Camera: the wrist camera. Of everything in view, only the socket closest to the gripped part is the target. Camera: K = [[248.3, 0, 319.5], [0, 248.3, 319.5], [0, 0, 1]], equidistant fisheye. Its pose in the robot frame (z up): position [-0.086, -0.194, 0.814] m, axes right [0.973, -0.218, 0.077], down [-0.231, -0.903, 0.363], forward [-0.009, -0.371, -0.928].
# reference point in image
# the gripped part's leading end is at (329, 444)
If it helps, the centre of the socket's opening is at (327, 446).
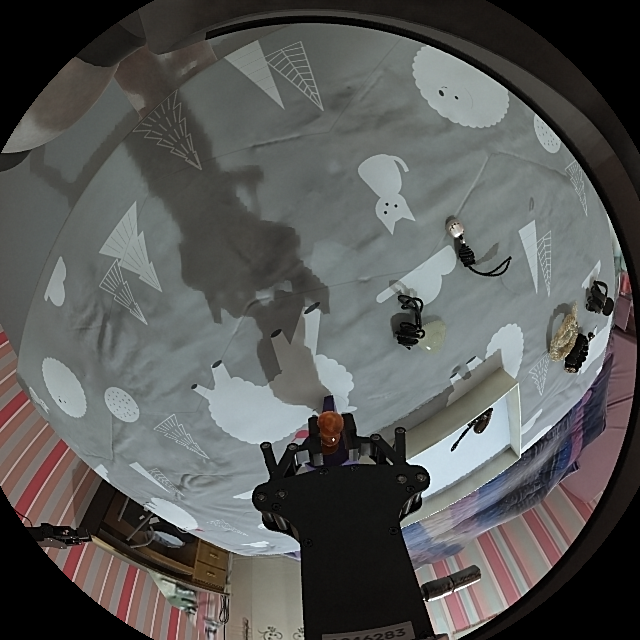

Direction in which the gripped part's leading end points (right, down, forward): [0.01, 0.88, 0.47]
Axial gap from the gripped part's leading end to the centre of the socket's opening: 4 mm
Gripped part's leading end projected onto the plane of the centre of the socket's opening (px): (330, 447)
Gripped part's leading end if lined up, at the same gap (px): (326, 443)
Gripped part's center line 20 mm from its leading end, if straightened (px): (324, 427)
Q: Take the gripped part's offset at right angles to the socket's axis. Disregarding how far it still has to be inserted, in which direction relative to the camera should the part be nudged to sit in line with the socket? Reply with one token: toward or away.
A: away
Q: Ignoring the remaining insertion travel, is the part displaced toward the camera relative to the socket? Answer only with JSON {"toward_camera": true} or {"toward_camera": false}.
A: {"toward_camera": true}
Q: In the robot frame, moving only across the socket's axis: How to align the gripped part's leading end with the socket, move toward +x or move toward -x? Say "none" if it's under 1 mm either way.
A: -x
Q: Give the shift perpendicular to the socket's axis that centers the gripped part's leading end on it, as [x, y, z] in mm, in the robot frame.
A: [-2.4, 0.0, -1.9]
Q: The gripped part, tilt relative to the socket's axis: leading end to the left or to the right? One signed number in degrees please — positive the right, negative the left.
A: -10
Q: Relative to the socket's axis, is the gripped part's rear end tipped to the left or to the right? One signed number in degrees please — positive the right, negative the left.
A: +10
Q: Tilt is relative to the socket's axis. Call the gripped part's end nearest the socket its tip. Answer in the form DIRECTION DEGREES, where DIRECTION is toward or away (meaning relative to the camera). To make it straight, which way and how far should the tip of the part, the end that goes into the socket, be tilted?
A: toward 8
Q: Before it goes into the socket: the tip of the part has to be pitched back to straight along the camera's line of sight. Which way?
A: Toward the lens
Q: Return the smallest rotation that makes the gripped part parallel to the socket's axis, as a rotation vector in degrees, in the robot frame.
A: [-7, 0, 11]
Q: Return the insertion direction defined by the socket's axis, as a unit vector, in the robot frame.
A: [0.00, -1.00, 0.00]
